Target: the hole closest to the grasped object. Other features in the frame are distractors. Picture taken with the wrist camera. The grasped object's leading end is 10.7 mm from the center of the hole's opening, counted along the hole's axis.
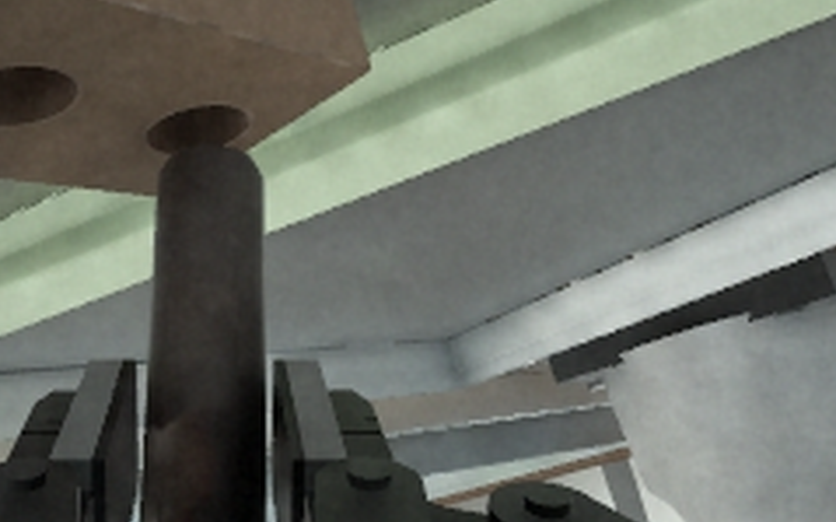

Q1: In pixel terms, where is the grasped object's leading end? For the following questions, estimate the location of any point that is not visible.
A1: [210, 165]
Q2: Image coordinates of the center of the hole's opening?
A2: [197, 130]
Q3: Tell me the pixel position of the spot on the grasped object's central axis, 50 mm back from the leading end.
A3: [204, 469]
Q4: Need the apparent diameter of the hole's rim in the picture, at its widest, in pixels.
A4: 105 px
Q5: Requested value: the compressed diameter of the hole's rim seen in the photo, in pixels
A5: 44 px
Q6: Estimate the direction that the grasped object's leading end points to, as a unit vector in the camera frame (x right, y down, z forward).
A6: [0.01, -0.92, 0.40]
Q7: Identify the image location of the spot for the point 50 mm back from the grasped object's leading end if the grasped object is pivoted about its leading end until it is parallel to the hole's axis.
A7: [274, 464]
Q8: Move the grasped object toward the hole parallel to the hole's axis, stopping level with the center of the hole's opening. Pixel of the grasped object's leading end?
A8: [198, 108]
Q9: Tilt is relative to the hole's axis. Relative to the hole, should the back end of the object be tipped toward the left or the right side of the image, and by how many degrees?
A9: Toward the right side, 11.9 degrees
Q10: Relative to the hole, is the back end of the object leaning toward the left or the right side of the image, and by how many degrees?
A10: Toward the left side, 11.9 degrees
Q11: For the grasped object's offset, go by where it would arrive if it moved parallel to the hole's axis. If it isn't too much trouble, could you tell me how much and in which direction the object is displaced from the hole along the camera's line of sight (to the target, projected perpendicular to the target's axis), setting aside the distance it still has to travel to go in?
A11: 8.9 mm toward the camera
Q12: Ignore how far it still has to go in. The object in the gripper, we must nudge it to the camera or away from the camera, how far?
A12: Away from the camera, 8.9 mm.
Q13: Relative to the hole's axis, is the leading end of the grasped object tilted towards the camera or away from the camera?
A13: Away
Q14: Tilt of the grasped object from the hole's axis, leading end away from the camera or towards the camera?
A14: Away
